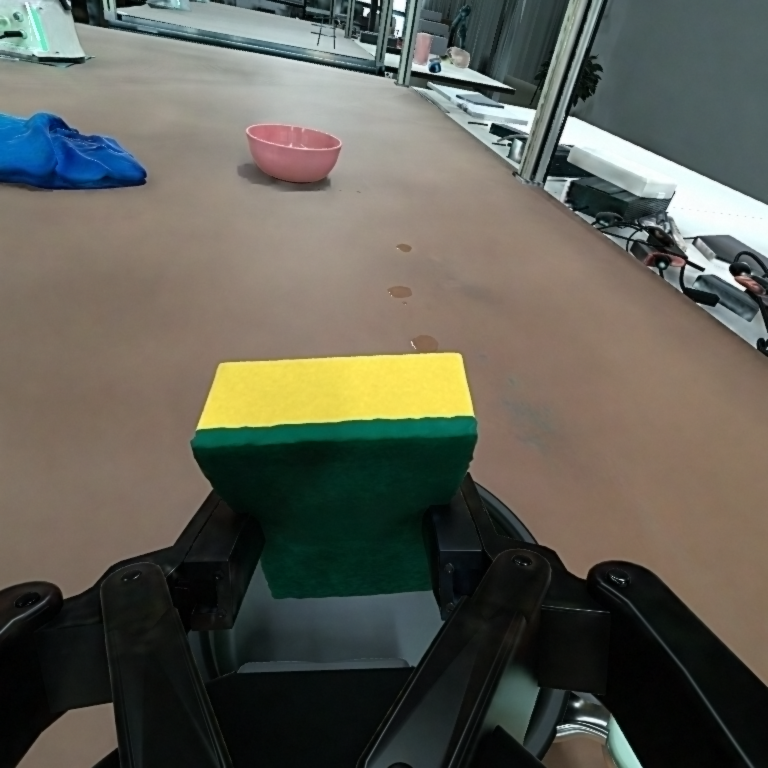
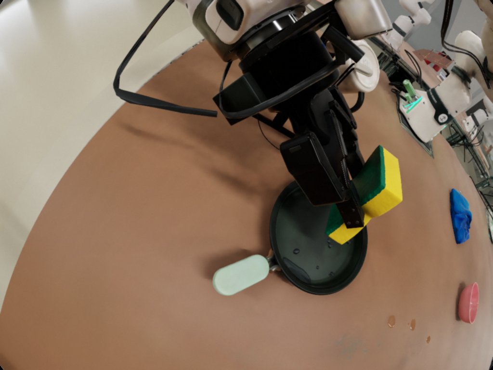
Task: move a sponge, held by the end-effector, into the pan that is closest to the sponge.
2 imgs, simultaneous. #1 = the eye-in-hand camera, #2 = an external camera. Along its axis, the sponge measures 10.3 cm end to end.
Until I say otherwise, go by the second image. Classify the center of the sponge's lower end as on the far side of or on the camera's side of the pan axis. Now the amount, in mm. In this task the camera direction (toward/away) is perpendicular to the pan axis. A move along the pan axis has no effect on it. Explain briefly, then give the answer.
The second image: leading end at [338, 216], pan at [326, 233]
The first image: leading end at [349, 562], pan at [387, 582]
Let g be the gap along the axis, d the offset away from the second image's camera, and s the offset downward in the second image
s ≈ -15.2 mm
In the second image it looks 20.3 mm out along the axis: 0.62 g + 0.78 d + 0.03 s = 20.3
In the first image it looks -16.8 mm across the axis (right is positive): -0.92 d + 0.4 s = -16.8
Solving: g = 18.8 mm, d = 11.7 mm
=> Far side, 11.7 mm
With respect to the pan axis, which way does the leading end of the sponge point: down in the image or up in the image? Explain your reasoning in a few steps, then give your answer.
Leading end at [338, 216]
50 mm back along its center line: [361, 196]
If it were straight, that would be at [365, 206]
The difference has a component of 10.7 px up in the image
At about 0.88 px/mm, that's 10.7 / 0.88 = 12.2 mm
Its rear end leans asin(12.2 / 50) = 14° that way, so its leading end points down in the image
=> Down
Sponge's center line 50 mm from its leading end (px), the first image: [339, 498]
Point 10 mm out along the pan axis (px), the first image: [391, 569]
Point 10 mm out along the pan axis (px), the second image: [331, 231]
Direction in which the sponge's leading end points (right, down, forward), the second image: [-0.24, 0.58, 0.78]
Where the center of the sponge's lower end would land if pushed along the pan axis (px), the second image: [329, 220]
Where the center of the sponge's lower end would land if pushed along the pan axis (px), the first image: [344, 586]
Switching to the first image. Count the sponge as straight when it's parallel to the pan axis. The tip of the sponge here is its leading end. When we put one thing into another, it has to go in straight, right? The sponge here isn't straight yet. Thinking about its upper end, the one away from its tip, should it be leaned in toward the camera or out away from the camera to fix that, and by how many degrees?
Out away from the camera, 12 degrees.
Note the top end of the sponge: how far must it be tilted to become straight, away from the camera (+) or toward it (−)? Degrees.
12°
